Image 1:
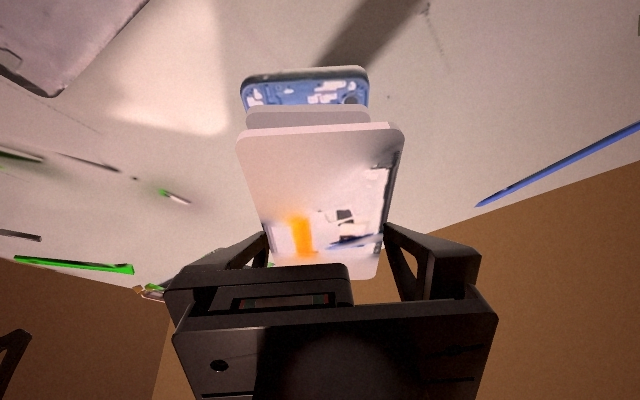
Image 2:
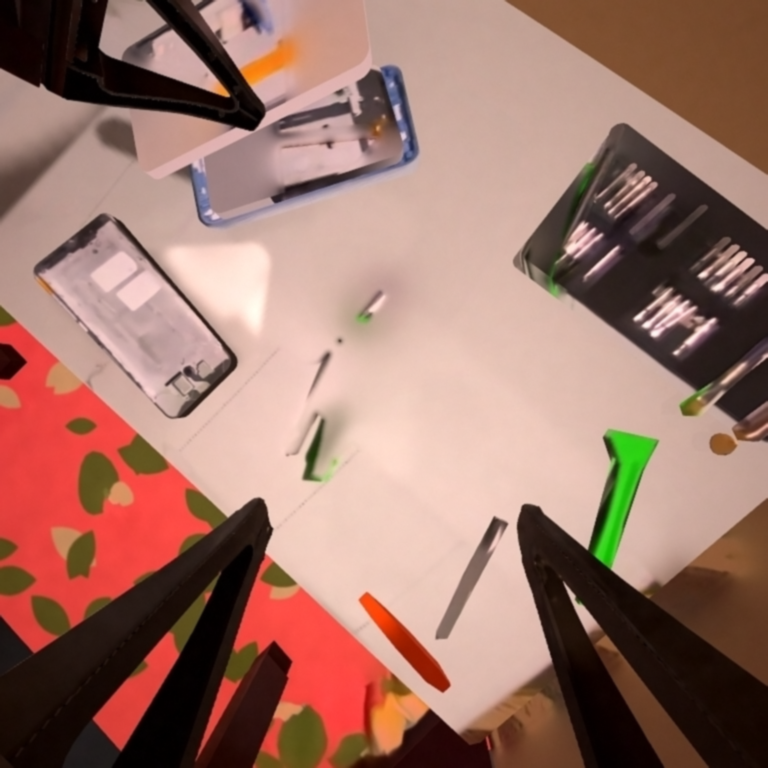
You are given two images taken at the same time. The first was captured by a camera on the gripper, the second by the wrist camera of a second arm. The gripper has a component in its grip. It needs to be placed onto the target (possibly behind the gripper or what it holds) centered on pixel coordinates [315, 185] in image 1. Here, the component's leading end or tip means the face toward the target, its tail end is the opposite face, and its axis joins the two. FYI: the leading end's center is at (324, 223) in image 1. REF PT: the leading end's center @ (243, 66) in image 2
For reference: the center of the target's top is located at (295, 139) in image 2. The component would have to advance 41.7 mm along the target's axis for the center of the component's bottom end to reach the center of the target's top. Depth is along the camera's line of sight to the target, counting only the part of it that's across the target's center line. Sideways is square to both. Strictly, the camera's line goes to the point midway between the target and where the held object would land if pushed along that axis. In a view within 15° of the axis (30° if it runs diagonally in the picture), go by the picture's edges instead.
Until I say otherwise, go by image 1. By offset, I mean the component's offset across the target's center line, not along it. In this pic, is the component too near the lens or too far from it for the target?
Too near

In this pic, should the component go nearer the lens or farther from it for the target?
Farther

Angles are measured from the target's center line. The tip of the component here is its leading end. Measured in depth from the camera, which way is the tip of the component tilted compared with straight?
Away from the camera

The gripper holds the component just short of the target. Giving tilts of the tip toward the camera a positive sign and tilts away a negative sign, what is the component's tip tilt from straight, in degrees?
-8°

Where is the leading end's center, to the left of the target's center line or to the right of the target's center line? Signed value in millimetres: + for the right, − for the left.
5

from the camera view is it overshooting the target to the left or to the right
to the right
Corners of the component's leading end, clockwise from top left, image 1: (233, 130), (404, 118), (373, 272), (281, 278)
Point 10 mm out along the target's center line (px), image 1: (315, 195)
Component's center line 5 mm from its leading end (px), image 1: (325, 229)
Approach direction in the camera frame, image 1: [-0.05, -0.83, 0.56]
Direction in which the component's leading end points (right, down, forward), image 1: [-0.05, -0.74, 0.67]
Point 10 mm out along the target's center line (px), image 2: (290, 125)
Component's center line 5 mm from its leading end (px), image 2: (236, 55)
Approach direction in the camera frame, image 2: [0.08, 0.03, 1.00]
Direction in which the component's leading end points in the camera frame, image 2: [0.21, 0.01, 0.98]
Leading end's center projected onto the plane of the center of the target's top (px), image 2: (278, 137)
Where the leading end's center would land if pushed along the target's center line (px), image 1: (321, 175)
